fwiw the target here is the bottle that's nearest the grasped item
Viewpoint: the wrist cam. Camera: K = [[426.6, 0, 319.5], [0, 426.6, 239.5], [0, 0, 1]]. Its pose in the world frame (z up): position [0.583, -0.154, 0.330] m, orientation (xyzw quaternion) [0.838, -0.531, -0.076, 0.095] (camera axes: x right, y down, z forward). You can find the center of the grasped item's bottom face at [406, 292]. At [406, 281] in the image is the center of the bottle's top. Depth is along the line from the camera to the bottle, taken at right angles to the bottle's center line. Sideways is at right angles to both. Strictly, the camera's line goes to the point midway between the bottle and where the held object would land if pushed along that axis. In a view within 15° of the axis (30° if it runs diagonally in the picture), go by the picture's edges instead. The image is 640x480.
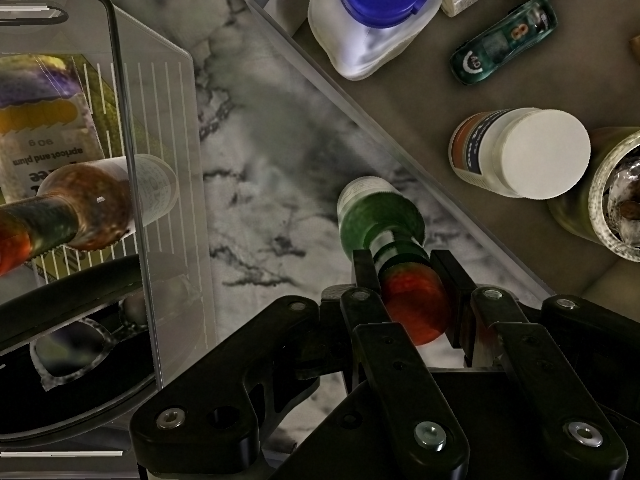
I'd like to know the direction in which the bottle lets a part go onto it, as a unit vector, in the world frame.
[0.00, 0.00, -1.00]
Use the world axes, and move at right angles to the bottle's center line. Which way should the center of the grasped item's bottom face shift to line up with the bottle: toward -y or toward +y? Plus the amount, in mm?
-y, 1.0 mm
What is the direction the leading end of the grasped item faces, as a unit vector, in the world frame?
[0.21, 0.13, -0.97]
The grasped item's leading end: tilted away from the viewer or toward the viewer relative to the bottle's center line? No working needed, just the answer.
Toward
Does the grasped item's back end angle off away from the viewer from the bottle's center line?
Yes
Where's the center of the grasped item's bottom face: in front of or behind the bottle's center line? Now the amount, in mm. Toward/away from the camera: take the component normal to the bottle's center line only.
Behind, 0.1 mm
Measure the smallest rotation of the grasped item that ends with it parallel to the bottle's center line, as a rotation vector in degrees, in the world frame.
[-8, 12, 0]
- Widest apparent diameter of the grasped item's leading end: 72 px
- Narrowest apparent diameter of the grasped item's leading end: 57 px
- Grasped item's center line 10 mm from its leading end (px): [411, 309]
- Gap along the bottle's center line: 9.4 mm
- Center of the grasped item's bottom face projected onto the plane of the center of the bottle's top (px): [402, 283]
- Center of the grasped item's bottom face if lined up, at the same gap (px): [410, 289]
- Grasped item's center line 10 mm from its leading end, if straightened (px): [411, 302]
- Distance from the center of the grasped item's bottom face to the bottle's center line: 1.7 mm
